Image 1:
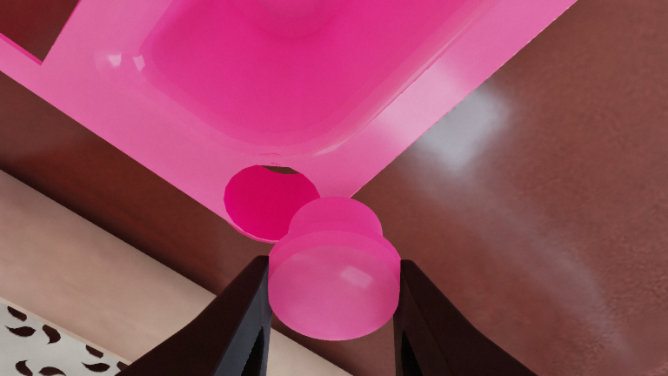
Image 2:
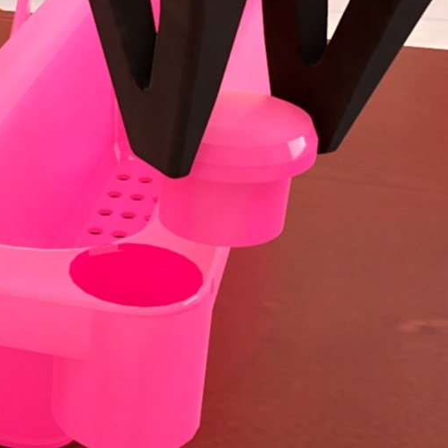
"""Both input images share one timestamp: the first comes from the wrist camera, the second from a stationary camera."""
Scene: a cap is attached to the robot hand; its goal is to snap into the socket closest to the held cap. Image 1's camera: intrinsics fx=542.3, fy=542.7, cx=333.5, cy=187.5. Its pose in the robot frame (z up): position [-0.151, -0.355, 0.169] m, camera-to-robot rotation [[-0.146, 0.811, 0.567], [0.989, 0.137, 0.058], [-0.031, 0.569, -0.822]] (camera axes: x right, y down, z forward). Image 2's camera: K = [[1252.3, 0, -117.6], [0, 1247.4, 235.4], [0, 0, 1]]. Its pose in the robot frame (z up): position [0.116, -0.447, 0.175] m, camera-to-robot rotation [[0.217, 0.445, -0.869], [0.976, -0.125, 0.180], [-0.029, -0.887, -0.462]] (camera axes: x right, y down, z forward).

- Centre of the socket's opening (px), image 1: (272, 203)
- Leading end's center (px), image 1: (335, 234)
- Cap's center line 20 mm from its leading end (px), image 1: (333, 296)
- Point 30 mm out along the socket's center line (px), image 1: (254, 291)
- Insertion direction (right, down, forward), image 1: [0.03, -0.57, 0.82]
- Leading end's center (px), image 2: (220, 219)
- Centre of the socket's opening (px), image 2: (135, 274)
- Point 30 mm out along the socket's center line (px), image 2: (146, 122)
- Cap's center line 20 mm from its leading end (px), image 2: (231, 116)
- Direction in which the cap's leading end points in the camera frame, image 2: [0.02, 0.89, 0.45]
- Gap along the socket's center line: 9.0 mm
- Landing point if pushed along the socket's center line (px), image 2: (215, 262)
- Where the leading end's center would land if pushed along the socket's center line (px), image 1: (336, 211)
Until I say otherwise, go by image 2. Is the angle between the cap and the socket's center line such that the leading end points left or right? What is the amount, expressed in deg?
0 degrees
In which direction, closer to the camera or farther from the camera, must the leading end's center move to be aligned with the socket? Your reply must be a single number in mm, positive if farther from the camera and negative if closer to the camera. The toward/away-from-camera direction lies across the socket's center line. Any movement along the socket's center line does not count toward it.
-7.3
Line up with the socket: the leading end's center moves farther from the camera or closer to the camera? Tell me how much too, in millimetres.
Closer, 7.3 mm
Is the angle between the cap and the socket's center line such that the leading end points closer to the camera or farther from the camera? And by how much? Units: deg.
Closer, 1 degree
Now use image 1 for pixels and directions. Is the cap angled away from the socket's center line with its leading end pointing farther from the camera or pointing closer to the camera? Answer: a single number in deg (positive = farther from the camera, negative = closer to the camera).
1
